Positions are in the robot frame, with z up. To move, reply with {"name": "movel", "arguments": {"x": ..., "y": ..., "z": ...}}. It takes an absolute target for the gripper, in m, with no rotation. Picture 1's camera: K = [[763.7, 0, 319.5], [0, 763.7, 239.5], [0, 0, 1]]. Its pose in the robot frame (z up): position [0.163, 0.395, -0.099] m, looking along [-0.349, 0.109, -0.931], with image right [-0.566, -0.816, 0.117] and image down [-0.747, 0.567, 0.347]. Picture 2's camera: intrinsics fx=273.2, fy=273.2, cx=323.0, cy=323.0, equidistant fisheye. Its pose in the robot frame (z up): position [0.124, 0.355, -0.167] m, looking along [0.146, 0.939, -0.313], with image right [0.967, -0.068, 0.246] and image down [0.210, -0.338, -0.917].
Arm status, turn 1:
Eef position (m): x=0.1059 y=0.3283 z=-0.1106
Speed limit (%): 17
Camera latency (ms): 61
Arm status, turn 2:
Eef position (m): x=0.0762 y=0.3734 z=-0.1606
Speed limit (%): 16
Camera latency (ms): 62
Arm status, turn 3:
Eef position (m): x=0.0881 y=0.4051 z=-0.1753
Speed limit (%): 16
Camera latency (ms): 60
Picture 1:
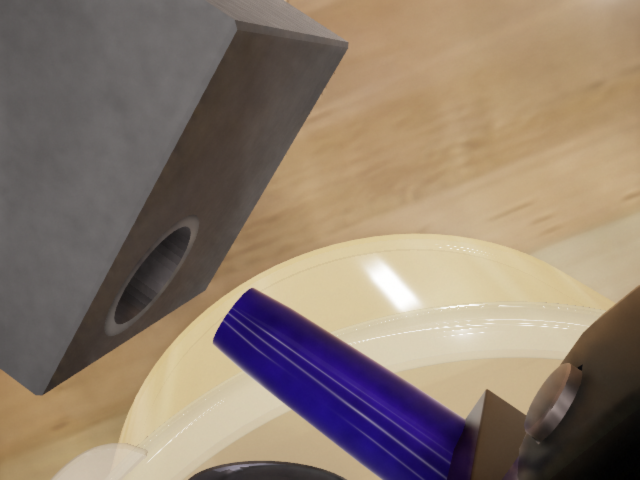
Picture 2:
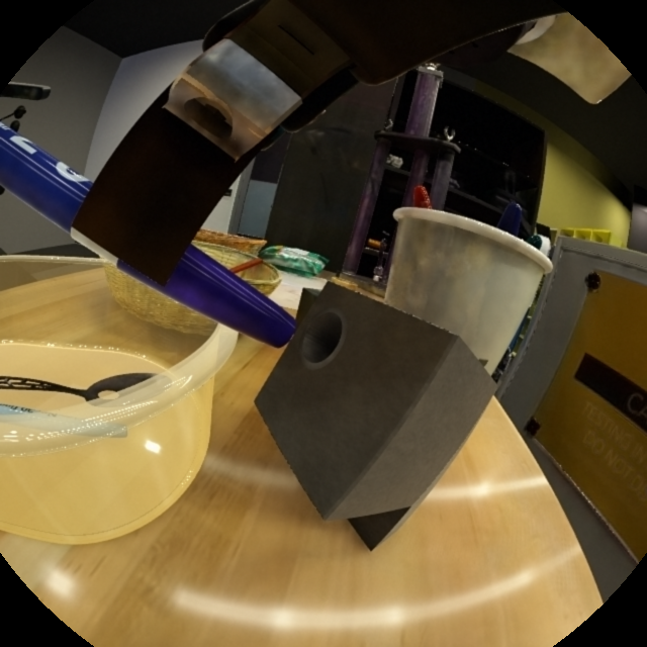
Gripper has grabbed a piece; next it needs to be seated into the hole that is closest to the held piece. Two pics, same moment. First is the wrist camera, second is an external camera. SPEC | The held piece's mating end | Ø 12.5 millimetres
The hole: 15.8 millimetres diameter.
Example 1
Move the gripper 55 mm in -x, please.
{"name": "movel", "arguments": {"x": 0.0331, "y": 0.4051, "z": -0.1753}}

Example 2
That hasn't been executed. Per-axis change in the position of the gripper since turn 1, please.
x=-0.0178 y=0.0768 z=-0.0647
